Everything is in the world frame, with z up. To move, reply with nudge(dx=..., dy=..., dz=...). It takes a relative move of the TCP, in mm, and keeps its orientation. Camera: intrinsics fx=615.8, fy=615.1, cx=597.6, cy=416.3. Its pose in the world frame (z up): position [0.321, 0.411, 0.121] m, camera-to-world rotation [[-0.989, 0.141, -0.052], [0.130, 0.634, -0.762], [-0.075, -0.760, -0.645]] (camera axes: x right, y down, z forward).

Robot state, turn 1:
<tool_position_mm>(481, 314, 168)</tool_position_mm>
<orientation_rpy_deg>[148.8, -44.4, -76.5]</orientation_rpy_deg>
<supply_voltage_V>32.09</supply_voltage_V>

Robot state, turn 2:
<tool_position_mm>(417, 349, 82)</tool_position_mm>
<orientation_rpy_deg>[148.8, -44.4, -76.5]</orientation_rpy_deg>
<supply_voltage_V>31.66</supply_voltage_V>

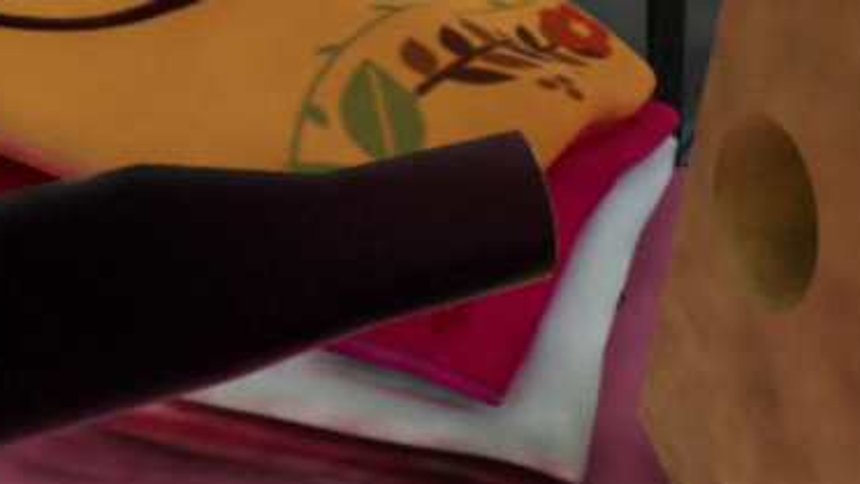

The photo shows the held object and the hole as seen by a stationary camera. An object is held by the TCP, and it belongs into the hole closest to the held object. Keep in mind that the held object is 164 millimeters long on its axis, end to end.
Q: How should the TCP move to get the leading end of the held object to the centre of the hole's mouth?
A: nudge(dx=-27, dy=4, dz=-4)
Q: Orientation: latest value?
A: [148.8, -44.4, -76.5]
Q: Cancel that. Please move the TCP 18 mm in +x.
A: nudge(dx=18, dy=0, dz=0)
